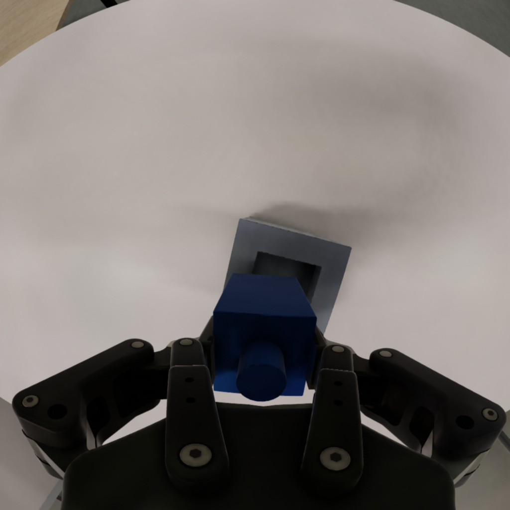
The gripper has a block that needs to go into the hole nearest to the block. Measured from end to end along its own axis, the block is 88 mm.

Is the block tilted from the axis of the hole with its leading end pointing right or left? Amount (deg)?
0°
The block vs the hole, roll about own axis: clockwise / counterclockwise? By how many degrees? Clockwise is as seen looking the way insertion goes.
10° counterclockwise
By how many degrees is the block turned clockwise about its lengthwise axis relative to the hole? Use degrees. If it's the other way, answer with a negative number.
-10
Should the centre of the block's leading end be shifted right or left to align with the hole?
Right
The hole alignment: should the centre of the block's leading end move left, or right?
Right
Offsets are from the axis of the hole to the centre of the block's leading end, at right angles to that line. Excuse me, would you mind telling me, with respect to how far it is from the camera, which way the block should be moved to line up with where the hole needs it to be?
Nearer the camera
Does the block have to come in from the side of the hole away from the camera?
Yes
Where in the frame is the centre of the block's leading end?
(262, 305)
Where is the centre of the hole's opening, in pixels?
(281, 290)
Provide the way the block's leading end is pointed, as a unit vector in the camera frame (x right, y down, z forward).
[0.03, -0.16, 0.99]
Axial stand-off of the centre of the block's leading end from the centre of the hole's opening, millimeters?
Unclear at this size: probably 17 to 37 mm. A closer look would help.
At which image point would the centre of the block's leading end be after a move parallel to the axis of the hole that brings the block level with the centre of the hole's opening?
(262, 296)
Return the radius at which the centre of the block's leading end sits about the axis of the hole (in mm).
16
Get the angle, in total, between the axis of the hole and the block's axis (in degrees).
0
